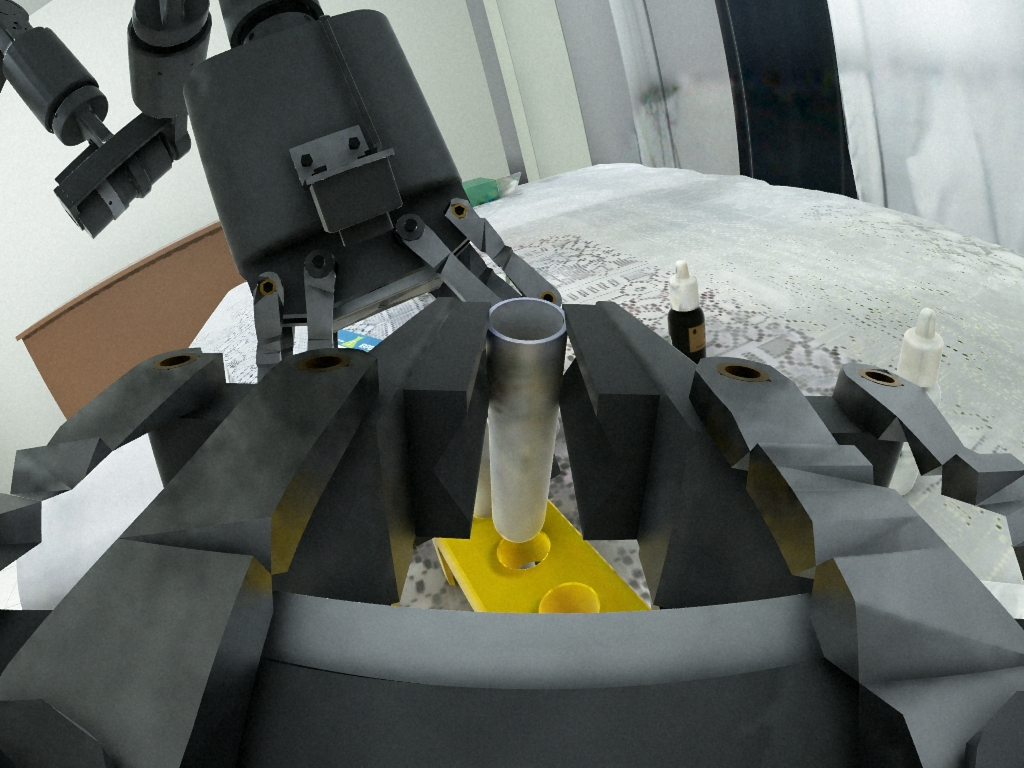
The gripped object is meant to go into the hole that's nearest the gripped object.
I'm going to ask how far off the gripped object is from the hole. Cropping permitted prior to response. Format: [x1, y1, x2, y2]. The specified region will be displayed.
[280, 310, 590, 620]
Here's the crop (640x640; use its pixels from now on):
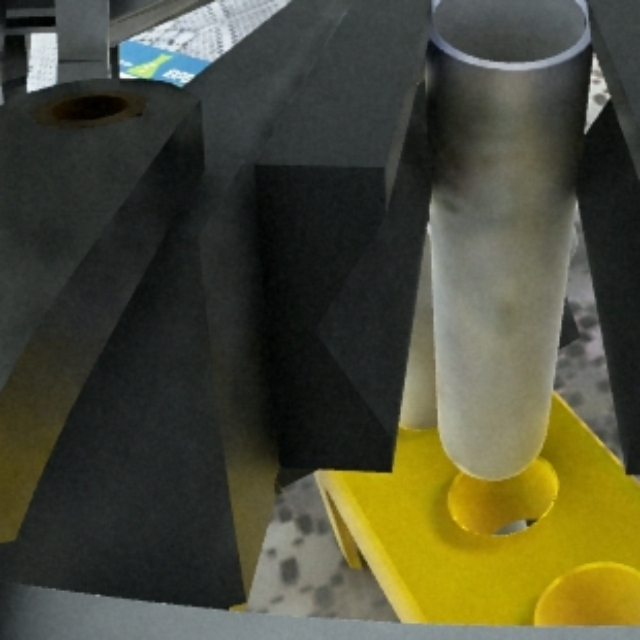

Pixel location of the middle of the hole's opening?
(502, 491)

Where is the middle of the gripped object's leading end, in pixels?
(491, 447)

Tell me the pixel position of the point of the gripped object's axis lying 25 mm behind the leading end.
(496, 345)

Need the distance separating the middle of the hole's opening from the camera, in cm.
15.7 cm

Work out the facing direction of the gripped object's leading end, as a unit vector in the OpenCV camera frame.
[-0.02, 0.75, 0.66]

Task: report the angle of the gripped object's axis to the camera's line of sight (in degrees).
32

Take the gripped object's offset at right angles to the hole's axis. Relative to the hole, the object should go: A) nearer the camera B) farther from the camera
A

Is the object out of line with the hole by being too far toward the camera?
No

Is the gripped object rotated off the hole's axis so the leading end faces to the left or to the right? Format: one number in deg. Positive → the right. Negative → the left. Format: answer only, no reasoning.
-11

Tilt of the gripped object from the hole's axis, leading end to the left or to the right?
Left

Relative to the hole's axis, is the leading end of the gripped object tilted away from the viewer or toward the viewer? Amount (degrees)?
13 degrees away

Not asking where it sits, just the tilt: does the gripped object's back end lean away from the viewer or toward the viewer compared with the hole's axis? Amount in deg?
13 degrees toward
